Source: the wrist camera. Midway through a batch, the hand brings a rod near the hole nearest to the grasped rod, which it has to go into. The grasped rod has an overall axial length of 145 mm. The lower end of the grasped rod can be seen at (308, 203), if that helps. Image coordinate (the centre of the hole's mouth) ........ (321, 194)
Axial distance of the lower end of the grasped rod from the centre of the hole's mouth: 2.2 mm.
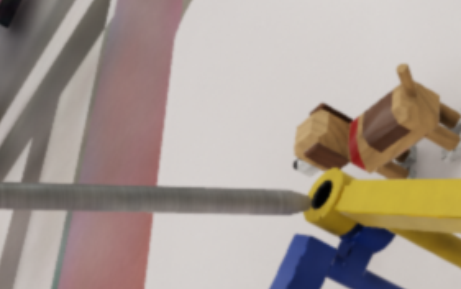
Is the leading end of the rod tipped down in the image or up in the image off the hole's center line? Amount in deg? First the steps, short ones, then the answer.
Leading end at (308, 203)
50 mm back along its center line: (99, 198)
If it were straight, that would be at (122, 105)
The difference has a component of 92.2 px down in the image
At about 4.56 px/mm, that's 92.2 / 4.56 = 20.2 mm
Its tail end leans asin(20.2 / 50) = 24° that way, so its leading end points up in the image
Answer: Up, 24 degrees
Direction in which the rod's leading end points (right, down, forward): [0.98, 0.01, 0.20]
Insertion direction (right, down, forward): [0.88, 0.42, 0.22]
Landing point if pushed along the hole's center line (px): (316, 207)
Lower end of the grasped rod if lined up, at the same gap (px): (314, 190)
